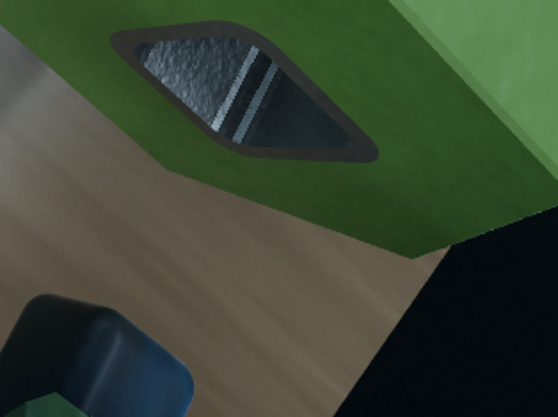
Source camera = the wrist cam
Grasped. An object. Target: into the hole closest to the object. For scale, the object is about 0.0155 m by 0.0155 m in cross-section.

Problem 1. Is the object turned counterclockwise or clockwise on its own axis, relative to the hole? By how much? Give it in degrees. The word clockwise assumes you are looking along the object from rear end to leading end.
Clockwise, 1°
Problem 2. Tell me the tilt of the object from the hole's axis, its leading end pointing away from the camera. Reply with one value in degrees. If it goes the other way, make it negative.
+1
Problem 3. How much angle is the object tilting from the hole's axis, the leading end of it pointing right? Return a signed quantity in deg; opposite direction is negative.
-1
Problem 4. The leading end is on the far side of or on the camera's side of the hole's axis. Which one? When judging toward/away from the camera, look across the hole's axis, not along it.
Far side
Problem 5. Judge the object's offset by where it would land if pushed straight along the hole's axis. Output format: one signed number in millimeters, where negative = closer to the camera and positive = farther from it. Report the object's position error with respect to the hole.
7.2
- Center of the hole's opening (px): (237, 95)
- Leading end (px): (118, 327)
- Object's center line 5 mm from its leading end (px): (96, 371)
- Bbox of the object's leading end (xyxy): [31, 281, 210, 377]
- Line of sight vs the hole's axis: 66°
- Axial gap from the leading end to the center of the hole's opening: 26.9 mm
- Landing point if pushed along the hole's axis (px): (225, 118)
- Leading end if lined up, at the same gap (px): (124, 315)
